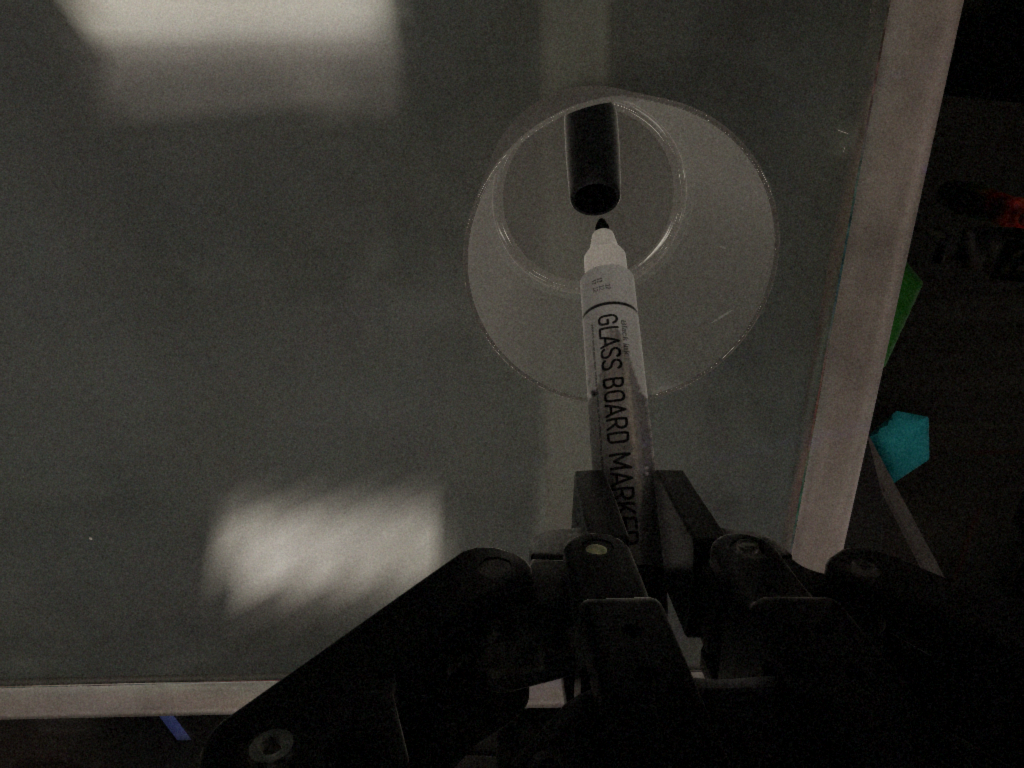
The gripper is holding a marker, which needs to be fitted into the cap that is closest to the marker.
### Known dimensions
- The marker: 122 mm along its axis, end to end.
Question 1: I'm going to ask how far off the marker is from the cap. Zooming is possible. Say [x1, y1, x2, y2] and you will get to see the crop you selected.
[510, 170, 670, 330]
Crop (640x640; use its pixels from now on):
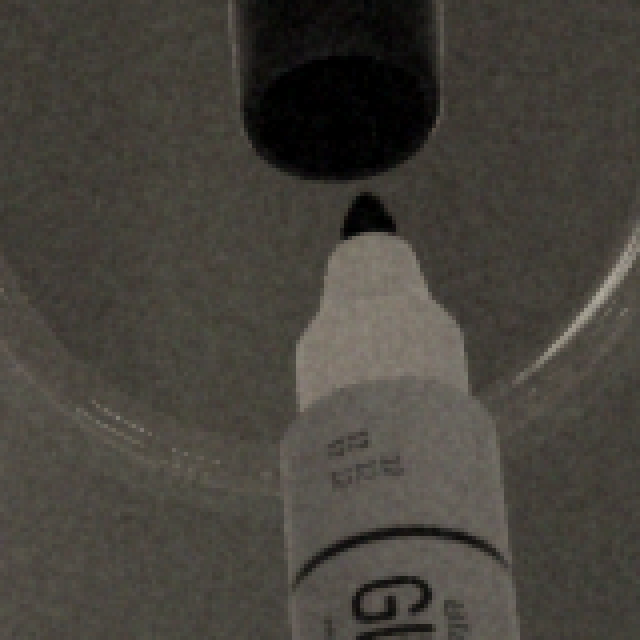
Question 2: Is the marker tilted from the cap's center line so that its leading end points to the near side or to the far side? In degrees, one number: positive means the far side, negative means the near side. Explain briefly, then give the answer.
Leading end at [365, 197]
30 mm back along its center line: [393, 510]
If it were straight, that would be at [385, 517]
The difference has a component of 5.8 px to the near side
At about 8.0 px/mm, that's 5.8 / 8.0 = 0.7 mm
Its tail end leans asin(0.7 / 30) = 1° that way, so its leading end points to the far side
=> +1
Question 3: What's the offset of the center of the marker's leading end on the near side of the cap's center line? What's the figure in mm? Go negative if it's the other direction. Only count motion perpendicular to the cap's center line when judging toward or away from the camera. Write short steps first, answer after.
Leading end at [365, 197], cap at [341, 116]
Gap along the axis ≈ 9.1 mm
Pushed straight in, it lands at [359, 108]
Its miss has a component of 5.3 px to the near side
Scale that way ≈ 8.9 px/mm
Offset = 5.3 / 8.9 = 0.6 mm
=> +0.6
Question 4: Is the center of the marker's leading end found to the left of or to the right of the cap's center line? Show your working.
Leading end at [365, 197], cap at [341, 116]
Gap along the axis ≈ 9.1 mm
Pushed straight in, it lands at [359, 108]
Its miss has a component of 19.2 px right
Scale that way ≈ 12.79 px/mm
Offset = 19.2 / 12.79 = 1.5 mm
=> Right
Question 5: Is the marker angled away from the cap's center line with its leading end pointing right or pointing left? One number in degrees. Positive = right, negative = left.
-1
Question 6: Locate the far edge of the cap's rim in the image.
[344, 174]
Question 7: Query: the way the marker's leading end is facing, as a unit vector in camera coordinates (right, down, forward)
[0.00, -0.87, 0.50]
